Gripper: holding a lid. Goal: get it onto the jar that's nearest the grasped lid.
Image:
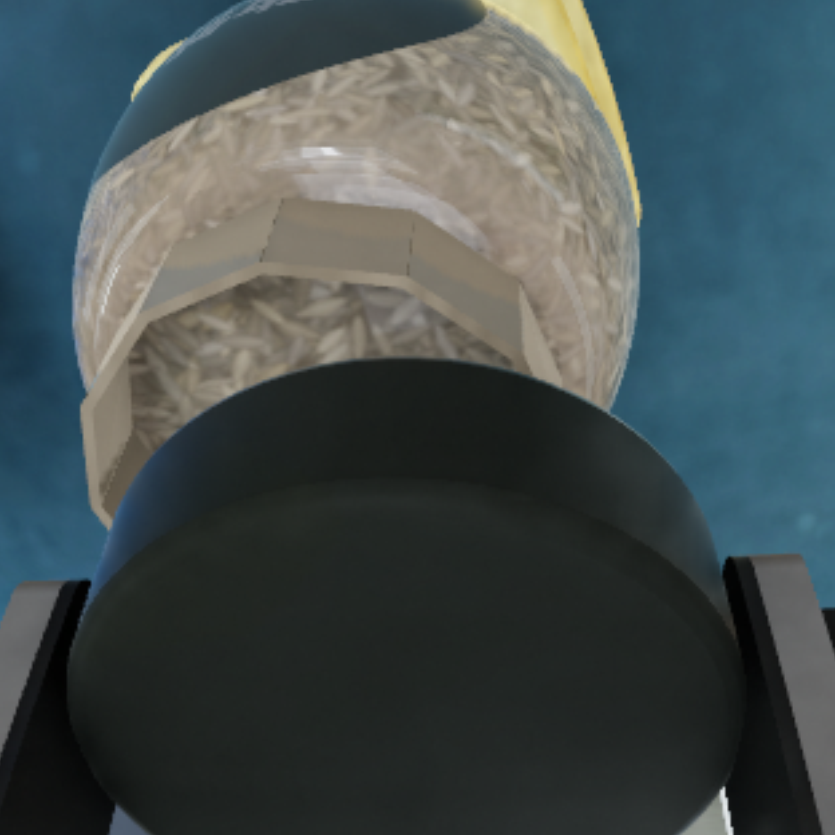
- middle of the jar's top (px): (319, 482)
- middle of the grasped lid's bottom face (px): (410, 608)
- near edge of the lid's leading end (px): (454, 351)
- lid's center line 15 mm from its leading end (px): (406, 722)
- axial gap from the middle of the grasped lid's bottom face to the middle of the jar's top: 17 mm
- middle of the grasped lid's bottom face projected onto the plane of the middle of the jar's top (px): (417, 503)
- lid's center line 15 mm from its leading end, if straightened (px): (403, 721)

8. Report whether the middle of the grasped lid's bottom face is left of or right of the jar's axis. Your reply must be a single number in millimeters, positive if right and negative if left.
11

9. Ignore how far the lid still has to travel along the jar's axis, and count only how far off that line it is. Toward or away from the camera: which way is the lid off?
Away from the camera

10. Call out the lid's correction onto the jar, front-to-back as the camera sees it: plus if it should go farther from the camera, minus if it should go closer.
-1 mm
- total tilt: 0.9 degrees
